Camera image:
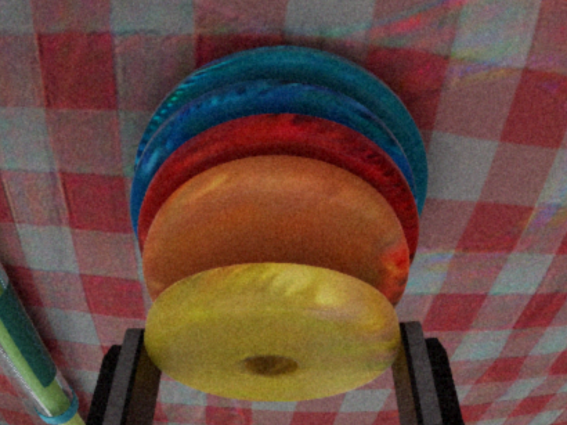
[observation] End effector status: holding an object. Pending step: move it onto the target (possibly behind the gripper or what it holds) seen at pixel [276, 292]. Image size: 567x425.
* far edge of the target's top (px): (276, 365)
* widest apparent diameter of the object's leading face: 238 px
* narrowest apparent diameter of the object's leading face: 110 px
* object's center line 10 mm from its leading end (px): (272, 354)
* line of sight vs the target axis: 47.6 degrees
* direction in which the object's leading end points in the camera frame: [0.00, -0.70, 0.71]
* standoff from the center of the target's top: 8.8 mm
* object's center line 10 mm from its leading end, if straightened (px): (272, 351)
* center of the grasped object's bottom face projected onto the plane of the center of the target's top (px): (272, 304)
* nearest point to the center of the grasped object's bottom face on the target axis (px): (276, 313)
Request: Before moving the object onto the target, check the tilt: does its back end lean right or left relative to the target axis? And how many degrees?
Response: left, 0.8 degrees
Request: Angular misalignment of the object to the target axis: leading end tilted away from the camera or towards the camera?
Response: towards
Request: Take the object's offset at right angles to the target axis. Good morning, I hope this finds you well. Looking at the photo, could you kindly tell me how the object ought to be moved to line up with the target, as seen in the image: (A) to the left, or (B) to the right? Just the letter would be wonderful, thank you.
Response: B
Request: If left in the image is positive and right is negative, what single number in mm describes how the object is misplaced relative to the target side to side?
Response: +1.2 mm
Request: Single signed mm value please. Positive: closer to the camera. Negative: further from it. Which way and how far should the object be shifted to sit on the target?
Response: 6.0
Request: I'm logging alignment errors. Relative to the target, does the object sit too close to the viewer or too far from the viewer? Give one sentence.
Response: It sits too far from the viewer.
